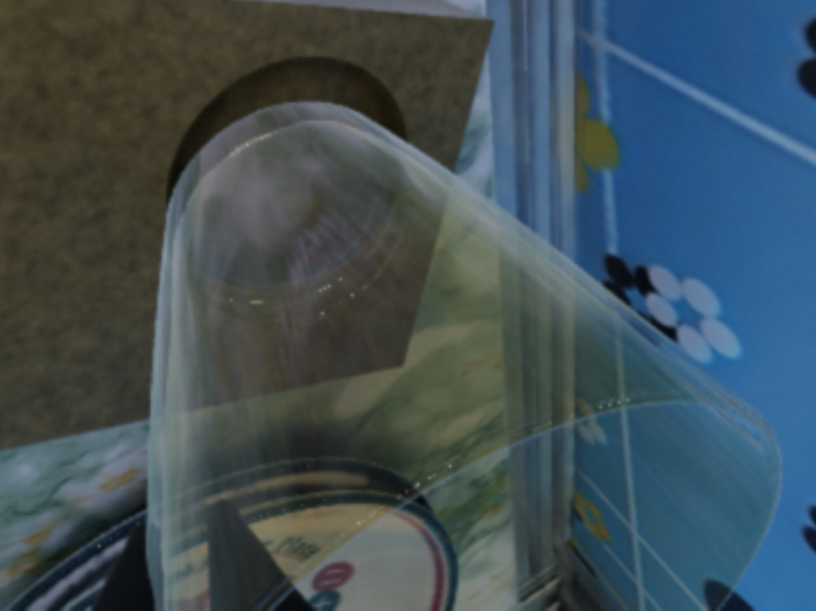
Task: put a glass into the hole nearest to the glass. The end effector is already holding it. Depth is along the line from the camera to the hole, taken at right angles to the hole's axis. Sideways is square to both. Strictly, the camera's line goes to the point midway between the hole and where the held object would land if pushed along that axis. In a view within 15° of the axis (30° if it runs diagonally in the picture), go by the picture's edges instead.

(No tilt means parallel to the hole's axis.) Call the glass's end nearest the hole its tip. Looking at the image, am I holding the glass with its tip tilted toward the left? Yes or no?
No
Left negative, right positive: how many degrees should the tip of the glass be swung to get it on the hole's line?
-6°
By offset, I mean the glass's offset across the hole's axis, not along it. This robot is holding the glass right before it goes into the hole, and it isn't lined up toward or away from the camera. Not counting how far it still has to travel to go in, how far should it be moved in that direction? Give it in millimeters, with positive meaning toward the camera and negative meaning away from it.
+2.6 mm
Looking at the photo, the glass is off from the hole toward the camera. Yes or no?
No
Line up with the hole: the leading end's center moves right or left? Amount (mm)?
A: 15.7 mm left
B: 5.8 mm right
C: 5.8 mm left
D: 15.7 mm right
B
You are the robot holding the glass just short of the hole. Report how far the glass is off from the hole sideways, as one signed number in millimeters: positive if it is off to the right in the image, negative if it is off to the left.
-5.8 mm
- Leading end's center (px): x=289, y=208
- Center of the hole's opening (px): x=296, y=178
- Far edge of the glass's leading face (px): x=341, y=277
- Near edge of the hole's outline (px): x=229, y=85
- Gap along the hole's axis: 4.2 mm
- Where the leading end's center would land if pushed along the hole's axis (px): x=283, y=199
